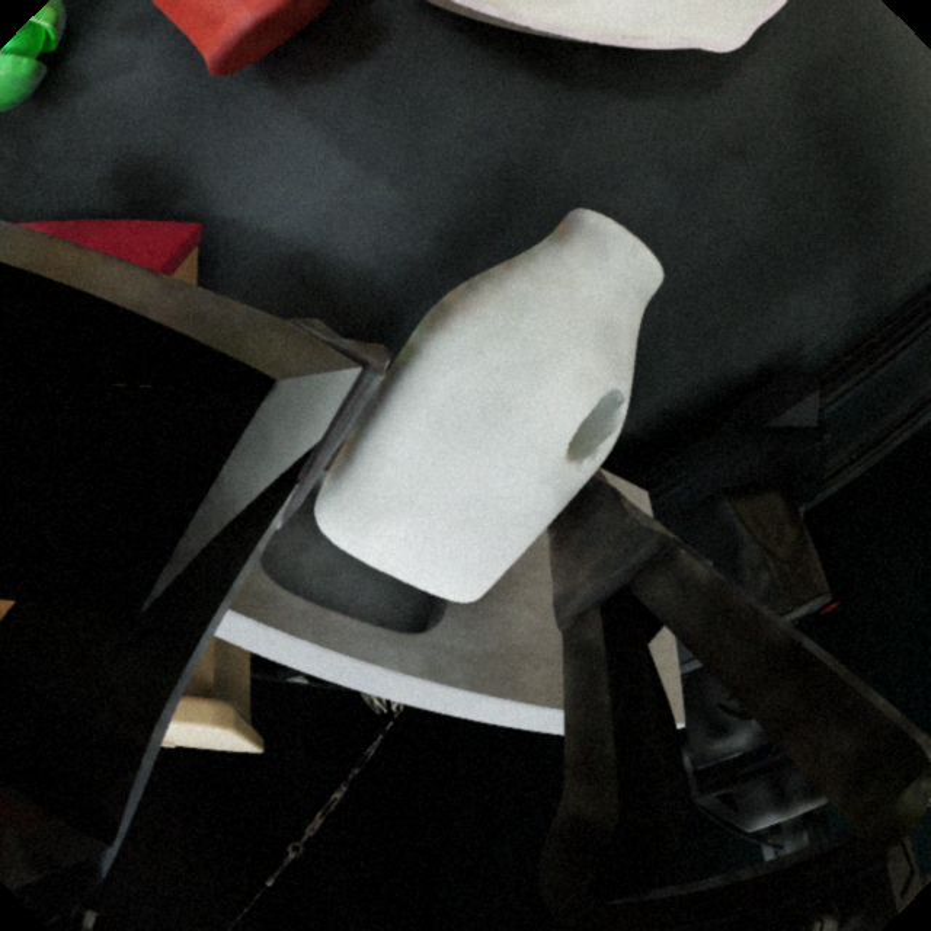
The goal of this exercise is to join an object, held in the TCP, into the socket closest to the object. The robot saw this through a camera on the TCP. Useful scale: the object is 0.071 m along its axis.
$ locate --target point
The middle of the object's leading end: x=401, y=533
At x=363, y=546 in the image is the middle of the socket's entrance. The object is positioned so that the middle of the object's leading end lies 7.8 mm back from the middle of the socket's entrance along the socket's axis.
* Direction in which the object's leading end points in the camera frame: [-0.56, 0.75, 0.36]
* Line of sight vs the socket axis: 33 degrees
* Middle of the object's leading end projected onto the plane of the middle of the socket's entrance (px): x=390, y=551
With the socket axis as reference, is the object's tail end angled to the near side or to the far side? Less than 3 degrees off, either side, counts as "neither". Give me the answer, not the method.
Far side
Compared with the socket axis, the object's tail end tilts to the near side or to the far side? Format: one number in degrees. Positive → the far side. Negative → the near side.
+20
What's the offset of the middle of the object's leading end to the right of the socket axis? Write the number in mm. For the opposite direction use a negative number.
+5.7
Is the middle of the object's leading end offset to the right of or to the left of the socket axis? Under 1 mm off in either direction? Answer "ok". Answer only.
Right
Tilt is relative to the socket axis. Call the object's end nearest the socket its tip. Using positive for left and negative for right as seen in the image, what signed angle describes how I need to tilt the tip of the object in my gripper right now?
-5°
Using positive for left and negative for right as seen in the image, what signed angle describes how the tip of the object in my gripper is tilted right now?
5°
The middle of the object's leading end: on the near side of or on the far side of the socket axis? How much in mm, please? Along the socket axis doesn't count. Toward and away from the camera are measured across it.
Far side, 2.5 mm
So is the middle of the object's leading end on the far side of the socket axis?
Yes
